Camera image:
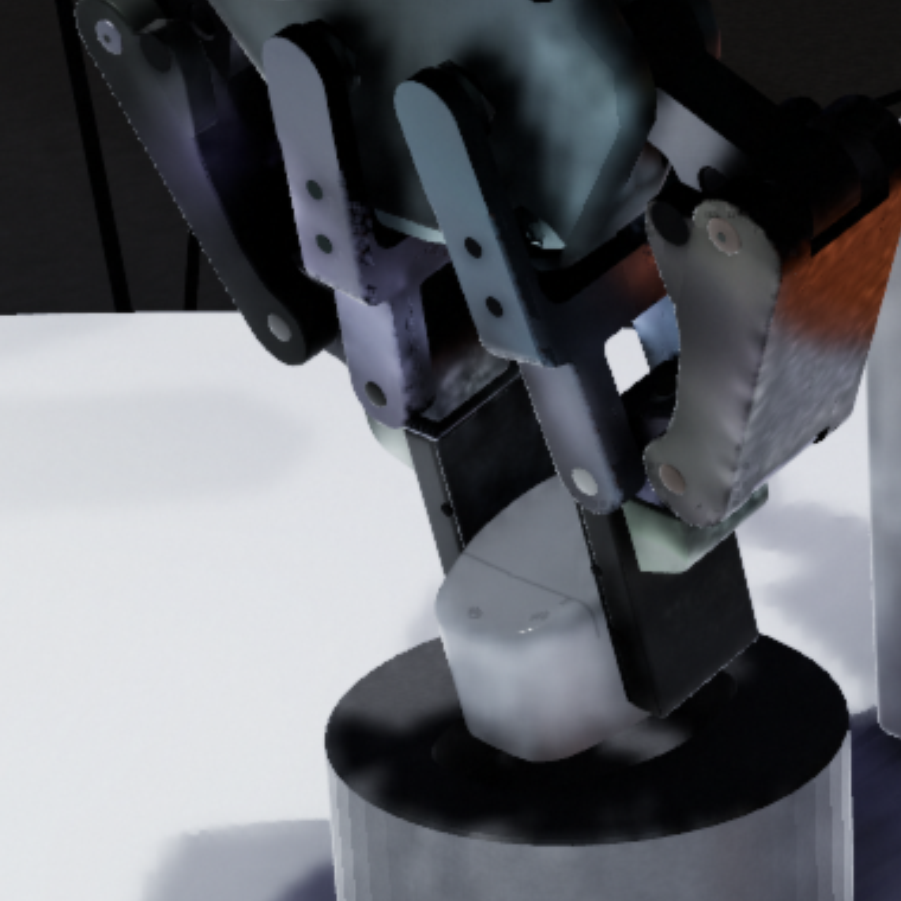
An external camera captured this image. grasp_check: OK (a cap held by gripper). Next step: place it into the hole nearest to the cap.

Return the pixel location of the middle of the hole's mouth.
x=585, y=718

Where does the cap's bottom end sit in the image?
x=606, y=657

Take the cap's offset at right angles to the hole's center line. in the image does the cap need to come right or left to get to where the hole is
left

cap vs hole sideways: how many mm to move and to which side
3.5 mm, left

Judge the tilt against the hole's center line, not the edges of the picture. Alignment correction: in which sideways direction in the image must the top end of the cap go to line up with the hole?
Right

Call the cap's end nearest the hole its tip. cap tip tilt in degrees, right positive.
9

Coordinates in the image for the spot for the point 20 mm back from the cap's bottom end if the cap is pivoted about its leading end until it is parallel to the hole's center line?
x=600, y=531

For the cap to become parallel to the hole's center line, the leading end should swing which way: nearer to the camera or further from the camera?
Nearer

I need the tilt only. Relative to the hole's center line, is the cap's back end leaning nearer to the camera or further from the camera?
Nearer

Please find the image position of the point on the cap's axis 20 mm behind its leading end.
x=578, y=549

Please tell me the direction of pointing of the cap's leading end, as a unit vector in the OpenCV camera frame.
[0.21, 0.78, 0.58]

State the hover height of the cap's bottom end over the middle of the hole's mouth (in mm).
9.3 mm

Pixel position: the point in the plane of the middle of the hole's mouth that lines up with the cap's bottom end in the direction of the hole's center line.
x=609, y=714
